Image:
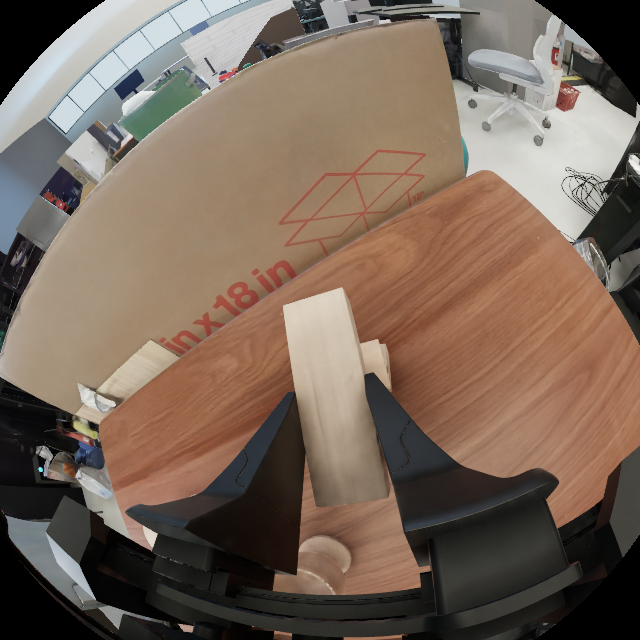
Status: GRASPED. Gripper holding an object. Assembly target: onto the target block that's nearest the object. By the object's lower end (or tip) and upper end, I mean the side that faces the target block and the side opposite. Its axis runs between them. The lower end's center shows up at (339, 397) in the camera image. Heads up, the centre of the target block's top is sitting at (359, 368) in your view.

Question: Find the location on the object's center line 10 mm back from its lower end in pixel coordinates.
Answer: (333, 396)

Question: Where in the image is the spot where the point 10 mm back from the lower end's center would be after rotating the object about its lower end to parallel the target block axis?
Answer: (333, 396)

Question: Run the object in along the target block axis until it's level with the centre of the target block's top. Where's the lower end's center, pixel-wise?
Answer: (351, 400)

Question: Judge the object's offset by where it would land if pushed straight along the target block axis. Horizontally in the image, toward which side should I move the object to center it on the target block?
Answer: The right.

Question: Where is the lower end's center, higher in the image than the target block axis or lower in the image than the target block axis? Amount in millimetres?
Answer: Lower, 17.6 mm

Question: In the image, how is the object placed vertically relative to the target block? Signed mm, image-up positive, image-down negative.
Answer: -17.6 mm

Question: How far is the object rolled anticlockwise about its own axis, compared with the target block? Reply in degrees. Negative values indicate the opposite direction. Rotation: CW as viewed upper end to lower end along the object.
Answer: 0
